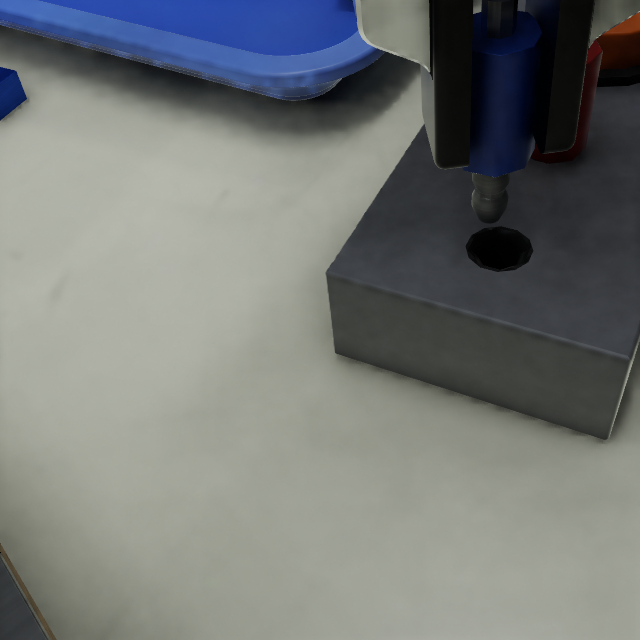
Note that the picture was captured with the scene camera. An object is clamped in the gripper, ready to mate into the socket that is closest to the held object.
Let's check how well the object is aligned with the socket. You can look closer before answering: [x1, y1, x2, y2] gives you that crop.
[390, 80, 620, 310]
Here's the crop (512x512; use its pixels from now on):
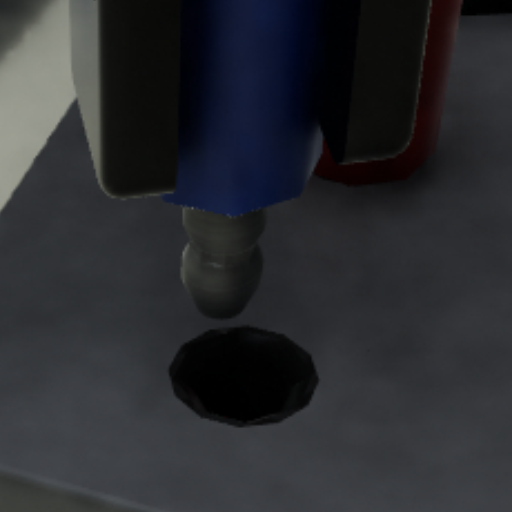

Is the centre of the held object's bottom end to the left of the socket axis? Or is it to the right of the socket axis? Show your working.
Leading end at (220,305), socket at (243,375)
Gap along the axis ≈ 8.5 mm
Pushed straight in, it lands at (215,366)
Its miss has a component of 28.4 px left
Scale that way ≈ 9.73 px/mm
Offset = 28.4 / 9.73 = 2.9 mm
Answer: left

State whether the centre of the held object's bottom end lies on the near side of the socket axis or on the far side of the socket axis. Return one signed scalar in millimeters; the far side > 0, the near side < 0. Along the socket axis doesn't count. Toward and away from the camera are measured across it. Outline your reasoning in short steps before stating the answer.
Leading end at (220,305), socket at (243,375)
Gap along the axis ≈ 8.5 mm
Pushed straight in, it lands at (215,366)
Its miss has a component of 6.9 px to the far side
Scale that way ≈ 6.54 px/mm
Offset = 6.9 / 6.54 = 1.1 mm
Answer: 1.1

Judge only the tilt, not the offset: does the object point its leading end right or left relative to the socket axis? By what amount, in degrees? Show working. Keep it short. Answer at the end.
Leading end at (220,305)
30 mm back along its center line: (233,52)
If it were straight, that would be at (241,51)
The difference has a component of 8.2 px left
At about 11.32 px/mm, that's 8.2 / 11.32 = 0.7 mm
Its tail end leans asin(0.7 / 30) = 1° that way, so its leading end points right
Answer: 1 degree right

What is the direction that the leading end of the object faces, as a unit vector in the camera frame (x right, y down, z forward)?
[0.11, 0.67, 0.74]

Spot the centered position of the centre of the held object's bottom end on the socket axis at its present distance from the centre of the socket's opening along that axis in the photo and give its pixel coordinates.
(249,313)
